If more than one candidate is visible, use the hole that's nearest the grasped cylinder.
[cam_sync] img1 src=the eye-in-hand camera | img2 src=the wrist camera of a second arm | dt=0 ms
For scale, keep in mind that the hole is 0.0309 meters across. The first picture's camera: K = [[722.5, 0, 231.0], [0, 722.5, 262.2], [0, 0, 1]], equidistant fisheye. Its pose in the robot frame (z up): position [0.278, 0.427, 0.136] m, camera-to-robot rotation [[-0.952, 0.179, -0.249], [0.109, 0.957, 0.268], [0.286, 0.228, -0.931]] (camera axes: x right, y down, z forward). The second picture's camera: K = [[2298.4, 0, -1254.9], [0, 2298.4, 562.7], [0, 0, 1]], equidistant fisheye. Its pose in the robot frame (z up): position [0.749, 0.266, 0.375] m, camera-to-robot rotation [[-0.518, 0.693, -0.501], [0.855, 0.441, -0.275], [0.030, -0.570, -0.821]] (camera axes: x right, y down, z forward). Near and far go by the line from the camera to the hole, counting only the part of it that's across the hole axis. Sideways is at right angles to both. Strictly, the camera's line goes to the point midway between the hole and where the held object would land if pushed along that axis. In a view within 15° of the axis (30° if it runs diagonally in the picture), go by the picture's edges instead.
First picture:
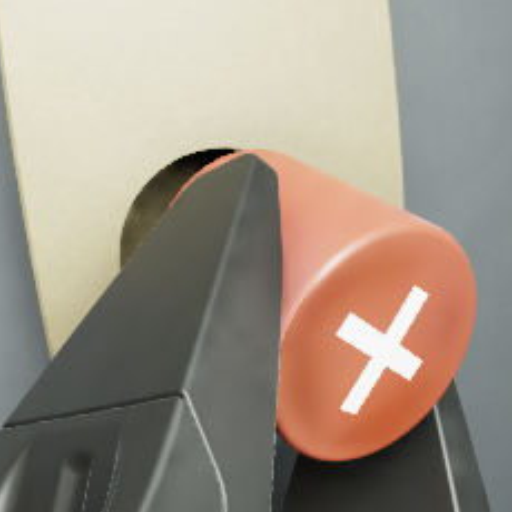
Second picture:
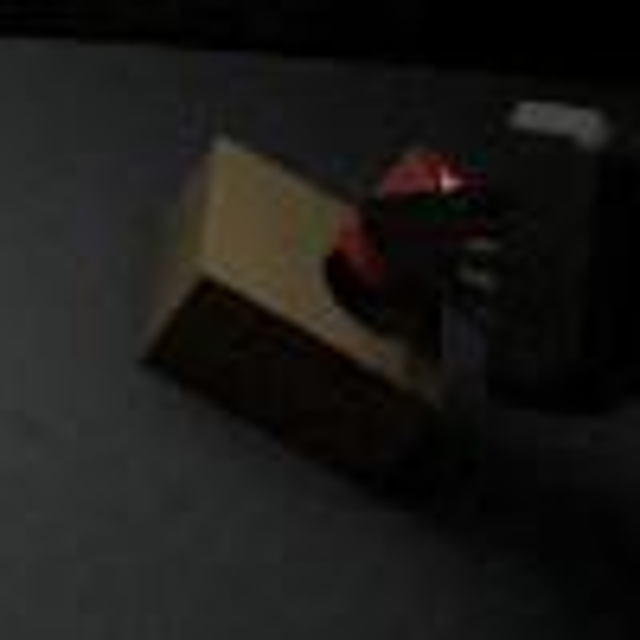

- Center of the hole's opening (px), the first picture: (222, 252)
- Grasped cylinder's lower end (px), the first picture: (244, 247)
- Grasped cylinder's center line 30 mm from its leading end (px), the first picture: (379, 341)
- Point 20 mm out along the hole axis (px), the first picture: (268, 288)
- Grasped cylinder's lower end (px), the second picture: (376, 272)
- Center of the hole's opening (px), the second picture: (370, 293)
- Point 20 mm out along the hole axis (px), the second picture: (409, 241)
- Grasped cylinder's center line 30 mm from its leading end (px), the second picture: (449, 191)
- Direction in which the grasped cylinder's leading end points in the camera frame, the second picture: [-0.28, 0.60, 0.75]
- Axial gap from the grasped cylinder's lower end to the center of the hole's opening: 5 mm
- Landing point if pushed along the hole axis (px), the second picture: (365, 286)
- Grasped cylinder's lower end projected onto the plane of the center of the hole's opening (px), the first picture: (233, 240)
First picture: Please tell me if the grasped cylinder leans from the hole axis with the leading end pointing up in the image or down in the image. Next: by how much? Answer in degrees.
Up, 9°
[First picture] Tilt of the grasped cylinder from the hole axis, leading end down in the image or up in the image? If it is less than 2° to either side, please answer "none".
Up
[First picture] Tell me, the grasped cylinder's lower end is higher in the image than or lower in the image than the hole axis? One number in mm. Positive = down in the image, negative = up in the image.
-2
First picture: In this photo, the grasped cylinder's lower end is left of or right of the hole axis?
Right
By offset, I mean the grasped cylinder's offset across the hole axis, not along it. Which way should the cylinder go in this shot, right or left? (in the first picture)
It should go left.
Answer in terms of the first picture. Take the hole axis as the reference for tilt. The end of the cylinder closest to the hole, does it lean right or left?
It leans left.
